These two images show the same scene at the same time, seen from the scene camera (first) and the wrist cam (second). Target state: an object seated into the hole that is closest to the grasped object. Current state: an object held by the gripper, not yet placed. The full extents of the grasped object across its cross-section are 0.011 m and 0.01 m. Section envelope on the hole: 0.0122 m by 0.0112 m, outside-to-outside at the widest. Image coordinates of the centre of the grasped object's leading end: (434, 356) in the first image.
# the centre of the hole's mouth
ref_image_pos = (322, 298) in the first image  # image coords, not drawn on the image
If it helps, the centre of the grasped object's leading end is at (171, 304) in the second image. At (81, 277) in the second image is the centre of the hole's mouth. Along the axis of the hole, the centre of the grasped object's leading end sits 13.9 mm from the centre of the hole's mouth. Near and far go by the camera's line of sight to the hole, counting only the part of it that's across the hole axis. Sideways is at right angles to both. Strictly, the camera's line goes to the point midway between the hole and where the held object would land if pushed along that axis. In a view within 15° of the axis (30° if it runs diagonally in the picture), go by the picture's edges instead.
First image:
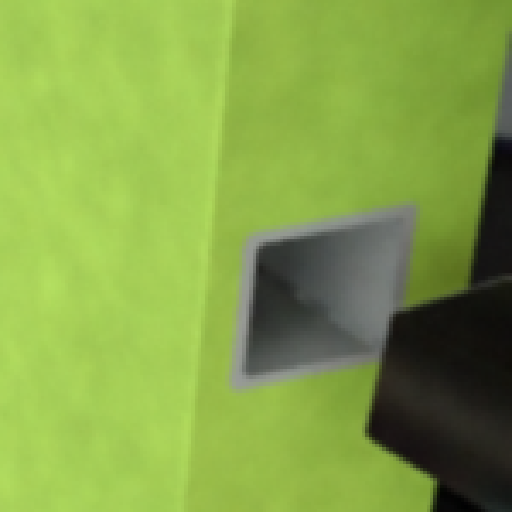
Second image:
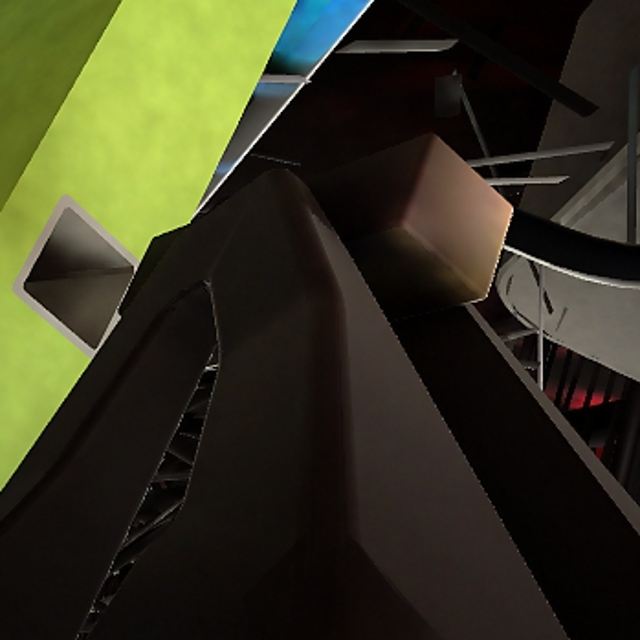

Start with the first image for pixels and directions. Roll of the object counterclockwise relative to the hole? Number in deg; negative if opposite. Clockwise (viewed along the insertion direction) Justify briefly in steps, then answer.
Across its leading end, its midline runs from (419, 418) to (449, 290)
Matched to the hole, that would run from (420, 418) to (448, 291)
So it's rolled about 1° clockwise
Answer: -1
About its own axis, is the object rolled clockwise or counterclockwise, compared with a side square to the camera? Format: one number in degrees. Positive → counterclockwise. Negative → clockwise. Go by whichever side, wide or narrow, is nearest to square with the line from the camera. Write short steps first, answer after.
Across its leading end, its midline runs from (419, 418) to (449, 290)
Square to the camera, that would run from (391, 418) to (477, 292)
So it's rolled about 33° counterclockwise
Answer: 33
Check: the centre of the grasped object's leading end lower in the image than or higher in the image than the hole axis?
Higher
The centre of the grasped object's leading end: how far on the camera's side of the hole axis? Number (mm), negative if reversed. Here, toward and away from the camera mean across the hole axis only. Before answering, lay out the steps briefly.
The first image: leading end at (434, 356), hole at (322, 298)
The second image: leading end at (171, 304), hole at (81, 277)
Let g be the gap along the axis, d the offset away from the first image's camera, and s the offset downward in the first image
s ≈ -0.6 mm
In the first image it looks 7.7 mm out along the axis: 0.72 g + 0.69 d = 7.7
In the second image it looks 3.5 mm across the axis (down is positive): -0.97 d - 0.24 s = 3.5
Solving: g = 14.0 mm, d = -3.5 mm
Answer: 3.5
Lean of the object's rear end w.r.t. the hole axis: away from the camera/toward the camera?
Away
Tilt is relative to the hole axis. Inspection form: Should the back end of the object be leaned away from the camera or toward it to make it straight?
The back end should be leaned 10° toward the camera.
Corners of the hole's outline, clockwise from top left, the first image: (257, 244), (404, 216), (384, 349), (242, 378)
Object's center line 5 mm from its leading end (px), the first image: (500, 391)
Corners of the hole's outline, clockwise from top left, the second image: (66, 204), (136, 268), (95, 351), (21, 287)
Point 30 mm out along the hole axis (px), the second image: (280, 259)
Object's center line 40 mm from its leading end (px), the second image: (458, 214)
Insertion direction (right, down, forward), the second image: [-0.69, 0.14, 0.71]
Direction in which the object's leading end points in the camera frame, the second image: [-0.61, 0.29, 0.74]
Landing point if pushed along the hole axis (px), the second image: (85, 309)
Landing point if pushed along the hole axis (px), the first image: (297, 273)
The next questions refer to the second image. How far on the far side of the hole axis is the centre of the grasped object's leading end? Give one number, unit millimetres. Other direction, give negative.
0.3
